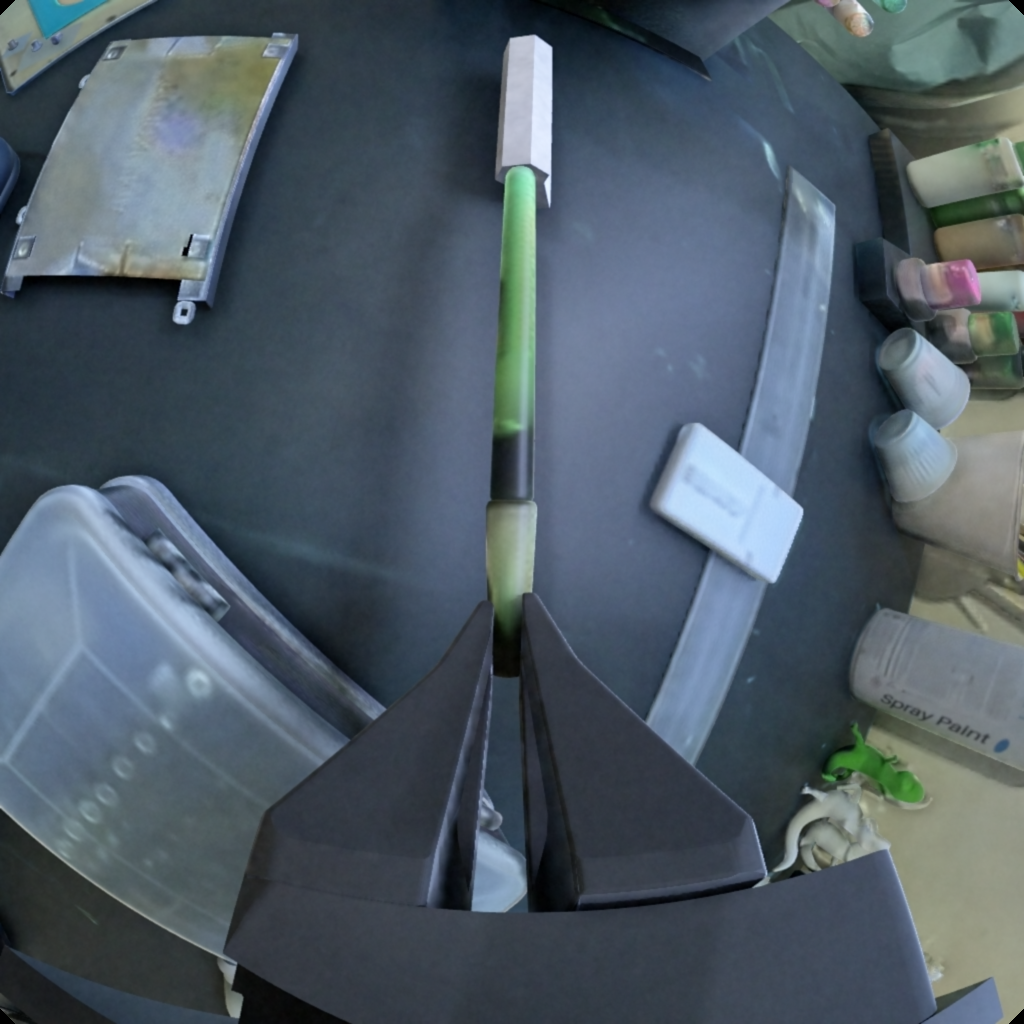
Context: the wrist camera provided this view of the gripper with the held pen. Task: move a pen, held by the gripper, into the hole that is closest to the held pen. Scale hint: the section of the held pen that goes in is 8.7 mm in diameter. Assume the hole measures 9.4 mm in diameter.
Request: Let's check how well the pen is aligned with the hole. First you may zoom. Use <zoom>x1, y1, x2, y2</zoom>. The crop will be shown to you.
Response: <zoom>430, 80, 620, 270</zoom>
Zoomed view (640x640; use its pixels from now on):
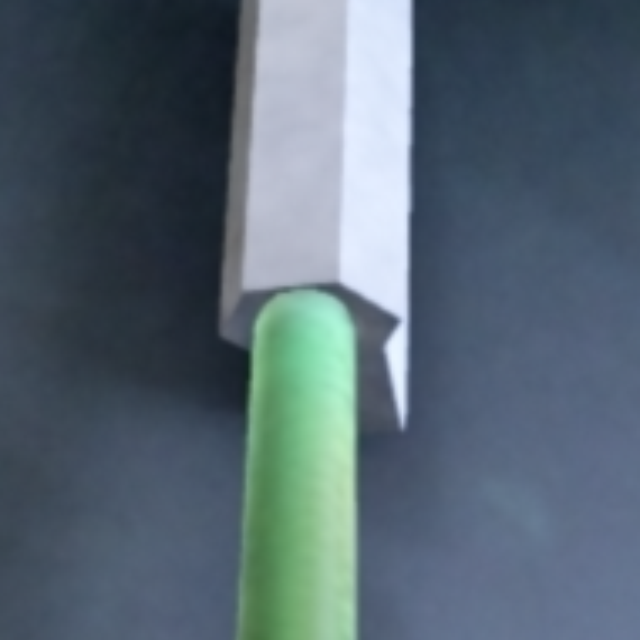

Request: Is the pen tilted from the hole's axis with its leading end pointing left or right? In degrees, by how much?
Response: Left, 0.5 degrees

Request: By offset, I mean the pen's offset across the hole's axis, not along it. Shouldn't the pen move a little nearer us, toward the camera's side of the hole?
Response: No

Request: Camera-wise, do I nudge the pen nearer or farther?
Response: farther

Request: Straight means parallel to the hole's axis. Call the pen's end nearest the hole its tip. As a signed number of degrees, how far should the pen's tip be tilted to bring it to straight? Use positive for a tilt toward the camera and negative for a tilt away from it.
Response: +7.2°

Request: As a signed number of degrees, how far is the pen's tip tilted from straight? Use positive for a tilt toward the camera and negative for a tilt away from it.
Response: -7.2°

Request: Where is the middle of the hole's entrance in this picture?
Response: (311, 327)

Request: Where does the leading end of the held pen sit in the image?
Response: (305, 310)

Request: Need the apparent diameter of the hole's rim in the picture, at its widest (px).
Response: 108 px

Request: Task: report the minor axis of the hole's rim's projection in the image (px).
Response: 53 px

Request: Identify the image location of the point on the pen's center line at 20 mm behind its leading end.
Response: (299, 498)

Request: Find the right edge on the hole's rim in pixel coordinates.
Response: (365, 329)

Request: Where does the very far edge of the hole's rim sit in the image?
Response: (310, 353)

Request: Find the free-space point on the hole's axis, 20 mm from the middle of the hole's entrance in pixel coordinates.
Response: (303, 519)

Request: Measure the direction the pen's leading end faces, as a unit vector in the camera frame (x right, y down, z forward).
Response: [0.03, -1.00, 0.01]

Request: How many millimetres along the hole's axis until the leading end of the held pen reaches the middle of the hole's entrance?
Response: 3.5 mm

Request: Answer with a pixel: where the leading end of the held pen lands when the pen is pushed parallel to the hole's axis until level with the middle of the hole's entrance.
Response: (306, 277)

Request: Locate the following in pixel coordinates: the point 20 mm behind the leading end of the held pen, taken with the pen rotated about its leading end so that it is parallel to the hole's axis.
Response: (296, 514)

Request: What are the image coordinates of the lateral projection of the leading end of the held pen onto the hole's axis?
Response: (310, 359)
